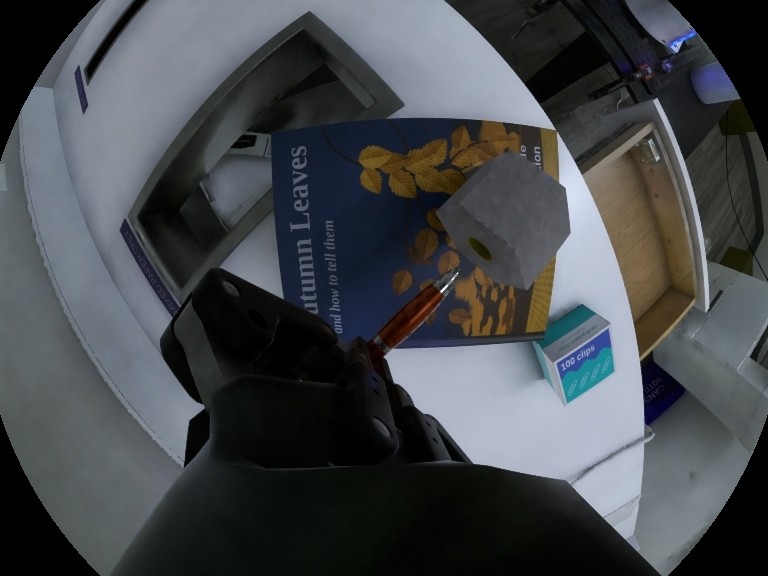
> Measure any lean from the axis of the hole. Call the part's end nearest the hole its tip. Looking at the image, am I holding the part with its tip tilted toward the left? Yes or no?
No

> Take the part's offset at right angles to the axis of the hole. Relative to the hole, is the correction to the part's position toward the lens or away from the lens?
Toward the lens

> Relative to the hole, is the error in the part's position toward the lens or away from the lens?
Away from the lens

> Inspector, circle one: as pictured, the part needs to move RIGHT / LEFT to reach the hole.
Right

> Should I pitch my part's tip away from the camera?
Yes.

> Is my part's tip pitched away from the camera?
No.
